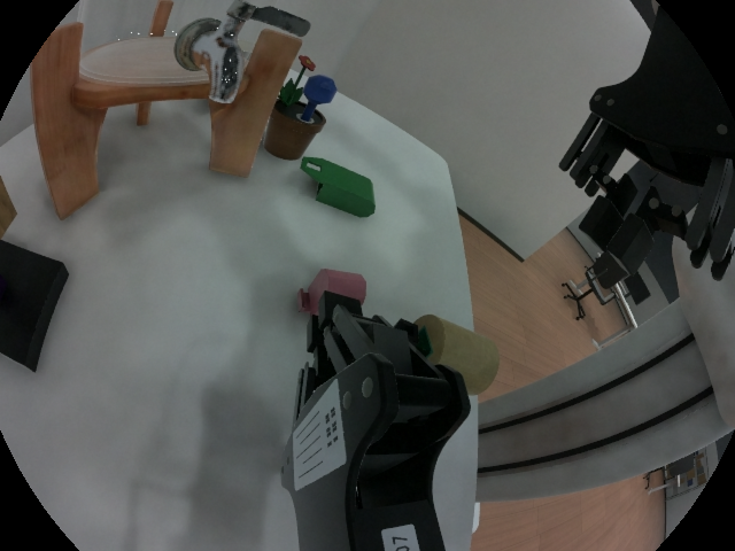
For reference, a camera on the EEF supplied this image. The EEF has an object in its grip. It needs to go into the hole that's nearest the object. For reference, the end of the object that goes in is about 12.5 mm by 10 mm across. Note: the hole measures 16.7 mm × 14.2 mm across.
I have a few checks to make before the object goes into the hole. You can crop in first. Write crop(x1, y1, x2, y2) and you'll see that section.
crop(370, 280, 490, 400)
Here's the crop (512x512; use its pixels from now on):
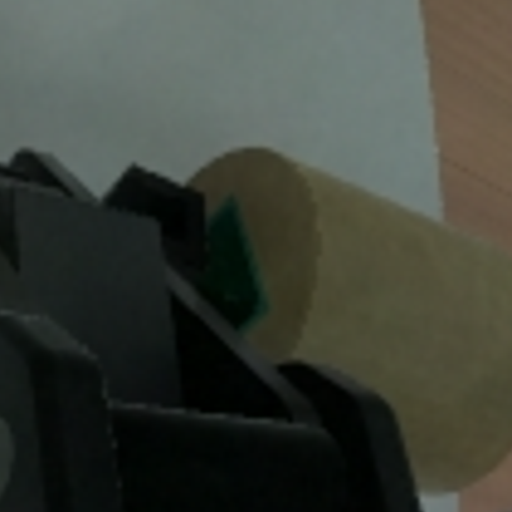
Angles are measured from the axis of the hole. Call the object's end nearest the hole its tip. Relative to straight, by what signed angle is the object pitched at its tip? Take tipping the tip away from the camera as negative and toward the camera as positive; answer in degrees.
+7.6°
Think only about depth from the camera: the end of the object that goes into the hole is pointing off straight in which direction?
Toward the camera
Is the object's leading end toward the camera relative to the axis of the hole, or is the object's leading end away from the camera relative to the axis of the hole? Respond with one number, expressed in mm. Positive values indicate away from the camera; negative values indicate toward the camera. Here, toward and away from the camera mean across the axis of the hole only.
5
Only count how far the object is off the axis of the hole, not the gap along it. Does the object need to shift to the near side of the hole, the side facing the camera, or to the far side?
near
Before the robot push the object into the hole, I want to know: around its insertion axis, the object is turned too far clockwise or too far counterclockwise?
Too far clockwise
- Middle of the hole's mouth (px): (210, 290)
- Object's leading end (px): (185, 254)
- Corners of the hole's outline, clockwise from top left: (230, 204), (262, 307), (187, 378), (164, 275)
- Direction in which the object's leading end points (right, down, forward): [0.89, 0.41, 0.20]
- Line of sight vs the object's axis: 64.4°
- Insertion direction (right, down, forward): [0.86, 0.39, 0.33]
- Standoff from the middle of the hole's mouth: 2 mm
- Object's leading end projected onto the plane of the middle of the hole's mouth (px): (199, 259)
